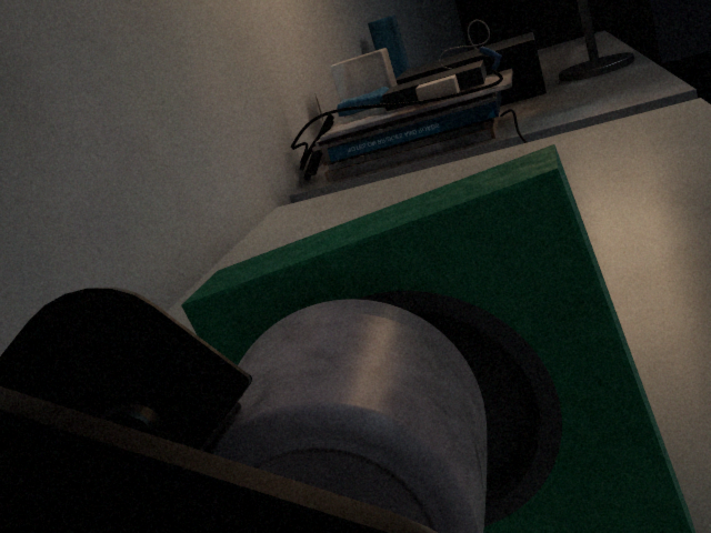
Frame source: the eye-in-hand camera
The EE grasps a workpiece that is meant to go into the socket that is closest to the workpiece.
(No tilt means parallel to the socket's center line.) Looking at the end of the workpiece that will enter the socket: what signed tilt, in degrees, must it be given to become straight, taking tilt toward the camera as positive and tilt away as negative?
19°
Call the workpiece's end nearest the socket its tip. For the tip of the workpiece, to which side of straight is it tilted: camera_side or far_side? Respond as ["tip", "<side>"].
["tip", "far_side"]
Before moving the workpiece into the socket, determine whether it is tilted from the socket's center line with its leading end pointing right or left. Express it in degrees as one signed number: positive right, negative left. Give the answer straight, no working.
-4
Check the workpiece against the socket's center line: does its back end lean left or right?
Right
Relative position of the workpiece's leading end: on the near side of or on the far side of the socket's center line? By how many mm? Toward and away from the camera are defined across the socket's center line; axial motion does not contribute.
8.9 mm to the near side
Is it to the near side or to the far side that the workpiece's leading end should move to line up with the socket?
Far side
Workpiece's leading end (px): (352, 429)
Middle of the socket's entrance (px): (415, 420)
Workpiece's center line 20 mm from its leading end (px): (347, 451)
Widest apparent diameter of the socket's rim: 245 px
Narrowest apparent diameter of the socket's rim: 204 px
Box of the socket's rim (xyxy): [298, 310, 539, 519]
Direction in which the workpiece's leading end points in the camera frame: [0.06, -0.07, 1.00]
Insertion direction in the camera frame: [0.21, -0.36, 0.91]
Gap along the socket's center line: 27.8 mm
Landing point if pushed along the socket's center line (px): (371, 381)
